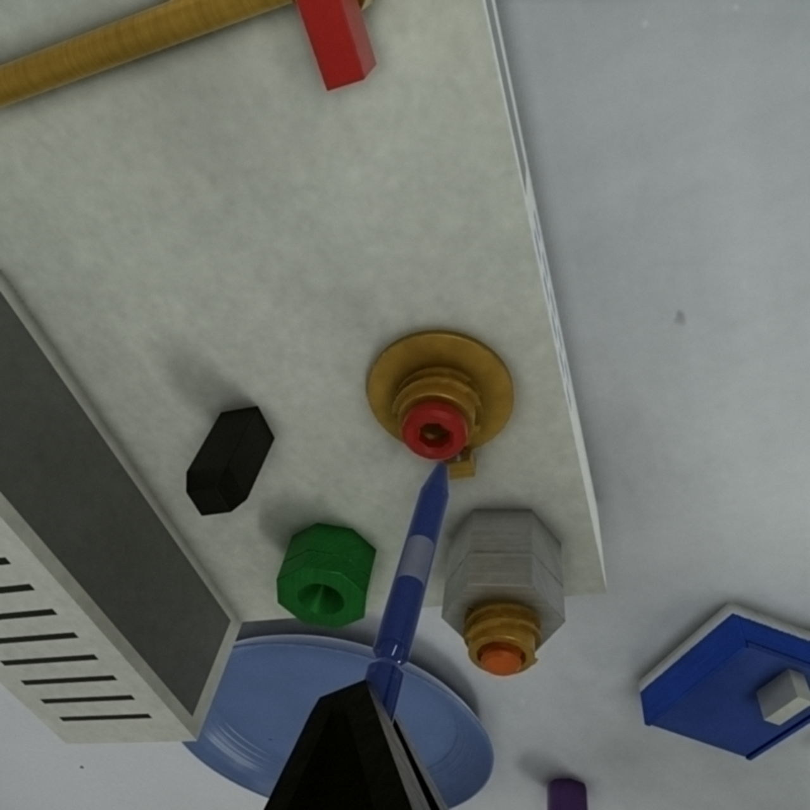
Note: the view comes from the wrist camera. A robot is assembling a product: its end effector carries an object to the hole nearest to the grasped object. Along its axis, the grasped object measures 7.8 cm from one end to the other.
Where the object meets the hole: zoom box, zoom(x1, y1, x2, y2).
zoom(360, 370, 530, 540)
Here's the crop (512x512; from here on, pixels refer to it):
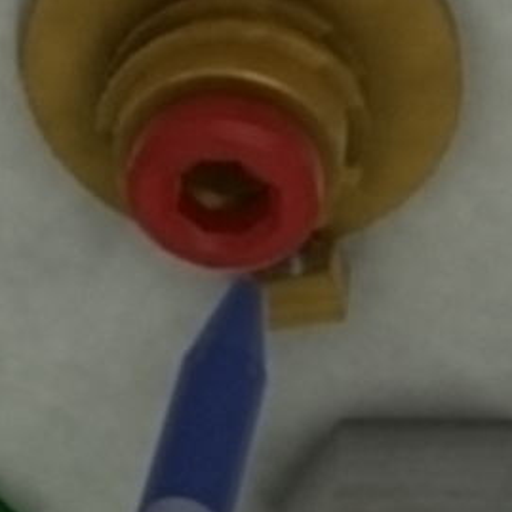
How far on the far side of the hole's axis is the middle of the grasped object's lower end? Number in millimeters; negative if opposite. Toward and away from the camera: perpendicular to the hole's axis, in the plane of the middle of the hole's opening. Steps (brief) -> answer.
Leading end at (246, 290), hole at (221, 205)
Gap along the axis ≈ 8.3 mm
Pushed straight in, it lands at (255, 230)
Its miss has a component of 19.3 px further from the camera
Scale that way ≈ 8.31 px/mm
Offset = 19.3 / 8.31 = 2.3 mm
So: +2.3
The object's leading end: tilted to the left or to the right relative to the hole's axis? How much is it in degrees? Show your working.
Leading end at (246, 290)
20 mm back along its center line: (202, 453)
If it were straight, that would be at (223, 454)
The difference has a component of 21.3 px to the left
At about 12.24 px/mm, that's 21.3 / 12.24 = 1.7 mm
Its tail end leans asin(1.7 / 20) = 5° that way, so its leading end points to the right
So: Right, 5°
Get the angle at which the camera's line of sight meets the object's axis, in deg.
43°
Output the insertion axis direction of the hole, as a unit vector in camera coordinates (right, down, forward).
[0.14, -0.60, 0.79]
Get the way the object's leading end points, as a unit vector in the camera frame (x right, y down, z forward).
[0.22, -0.60, 0.77]
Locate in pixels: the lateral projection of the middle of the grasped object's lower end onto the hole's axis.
(211, 265)
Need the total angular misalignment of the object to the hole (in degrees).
5°
